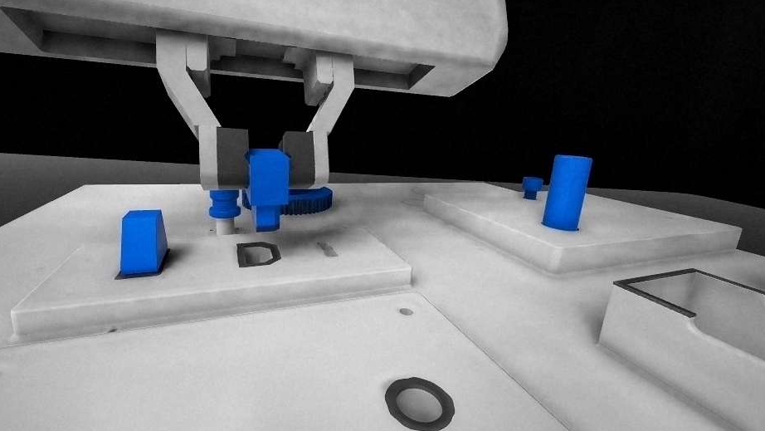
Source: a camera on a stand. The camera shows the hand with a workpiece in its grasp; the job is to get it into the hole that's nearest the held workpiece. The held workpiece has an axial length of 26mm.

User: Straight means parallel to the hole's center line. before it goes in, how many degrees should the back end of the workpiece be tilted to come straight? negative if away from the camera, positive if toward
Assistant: -2°
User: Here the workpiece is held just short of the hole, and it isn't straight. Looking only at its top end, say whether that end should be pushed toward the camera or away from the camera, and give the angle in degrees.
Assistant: Away from the camera, 2°
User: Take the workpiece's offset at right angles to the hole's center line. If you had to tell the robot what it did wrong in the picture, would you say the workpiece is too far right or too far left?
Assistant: I'd say it's too far right.
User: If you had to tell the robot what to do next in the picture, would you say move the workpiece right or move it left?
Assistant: I'd say move it left.
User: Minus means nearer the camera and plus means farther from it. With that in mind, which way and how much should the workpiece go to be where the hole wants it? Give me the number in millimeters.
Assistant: +3.7 mm
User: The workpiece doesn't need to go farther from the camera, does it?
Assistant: Yes, it does.
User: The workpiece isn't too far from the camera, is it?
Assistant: No, it isn't.
